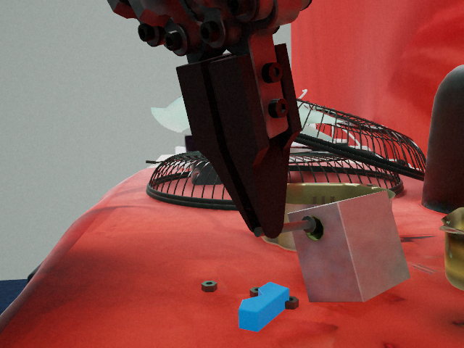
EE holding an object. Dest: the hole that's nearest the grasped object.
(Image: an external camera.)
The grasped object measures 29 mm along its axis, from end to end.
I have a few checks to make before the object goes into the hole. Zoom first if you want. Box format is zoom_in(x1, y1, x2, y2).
zoom_in(260, 170, 360, 270)
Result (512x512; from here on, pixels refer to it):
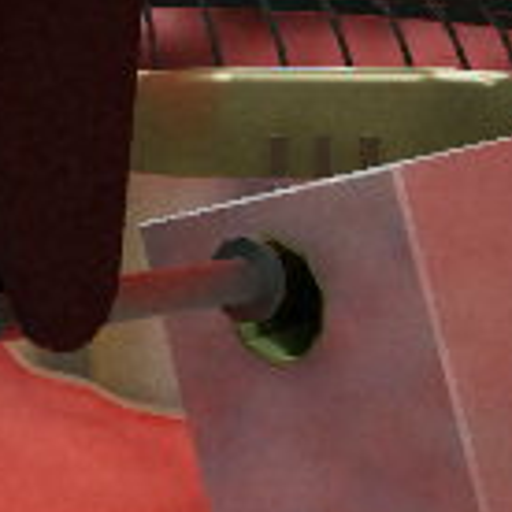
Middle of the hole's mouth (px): [274, 300]
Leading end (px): [262, 276]
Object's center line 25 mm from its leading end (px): [25, 314]
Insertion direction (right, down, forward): [0.76, -0.10, 0.64]
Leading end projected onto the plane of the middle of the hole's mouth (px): [277, 272]
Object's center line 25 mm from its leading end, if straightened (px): [22, 343]

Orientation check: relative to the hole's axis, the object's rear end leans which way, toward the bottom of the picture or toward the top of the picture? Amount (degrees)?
Up, 4 degrees

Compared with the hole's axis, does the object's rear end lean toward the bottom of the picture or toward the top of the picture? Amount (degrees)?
Up, 4 degrees

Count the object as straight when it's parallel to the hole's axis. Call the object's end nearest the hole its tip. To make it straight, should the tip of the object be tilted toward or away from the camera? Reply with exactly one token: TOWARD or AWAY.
TOWARD
